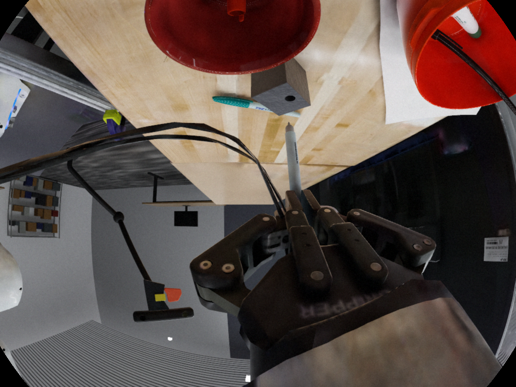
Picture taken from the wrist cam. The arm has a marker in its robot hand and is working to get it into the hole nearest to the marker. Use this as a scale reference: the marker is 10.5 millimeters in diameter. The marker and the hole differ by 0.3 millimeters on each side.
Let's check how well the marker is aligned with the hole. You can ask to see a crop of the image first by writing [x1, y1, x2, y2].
[240, 90, 340, 190]
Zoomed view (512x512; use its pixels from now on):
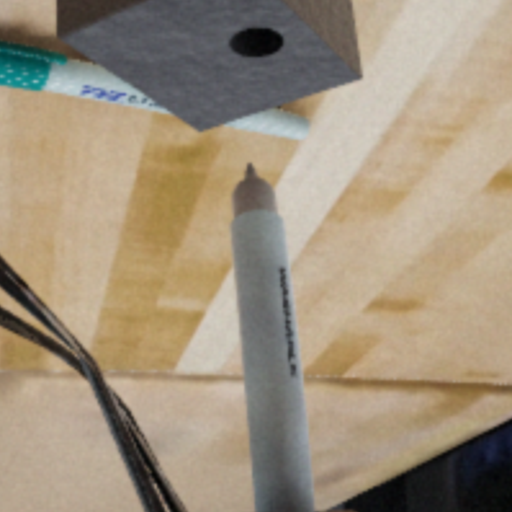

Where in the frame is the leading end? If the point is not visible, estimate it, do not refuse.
[249, 164]

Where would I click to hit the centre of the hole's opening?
[256, 42]

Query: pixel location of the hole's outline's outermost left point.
[229, 44]

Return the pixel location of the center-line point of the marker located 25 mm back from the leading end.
[262, 271]

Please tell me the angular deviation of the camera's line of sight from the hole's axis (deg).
56.3

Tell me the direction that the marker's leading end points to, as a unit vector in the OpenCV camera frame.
[-0.02, -0.95, 0.31]

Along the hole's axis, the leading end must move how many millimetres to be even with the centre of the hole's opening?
27.1 mm

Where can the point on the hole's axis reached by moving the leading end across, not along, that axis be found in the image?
[266, 157]

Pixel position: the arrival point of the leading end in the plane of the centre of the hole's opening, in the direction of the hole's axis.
[240, 49]

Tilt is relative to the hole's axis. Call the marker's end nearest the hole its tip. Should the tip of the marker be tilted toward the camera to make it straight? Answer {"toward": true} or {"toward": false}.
{"toward": true}

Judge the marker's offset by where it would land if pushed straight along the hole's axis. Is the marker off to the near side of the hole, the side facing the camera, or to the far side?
far

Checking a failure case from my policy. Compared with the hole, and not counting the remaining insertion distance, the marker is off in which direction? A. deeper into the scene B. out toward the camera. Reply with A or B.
A

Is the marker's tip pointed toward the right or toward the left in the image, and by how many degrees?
Toward the left, 2.3°

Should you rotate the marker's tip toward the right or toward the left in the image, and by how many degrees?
Toward the right, 2.3°

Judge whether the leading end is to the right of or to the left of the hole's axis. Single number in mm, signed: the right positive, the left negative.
-3.4
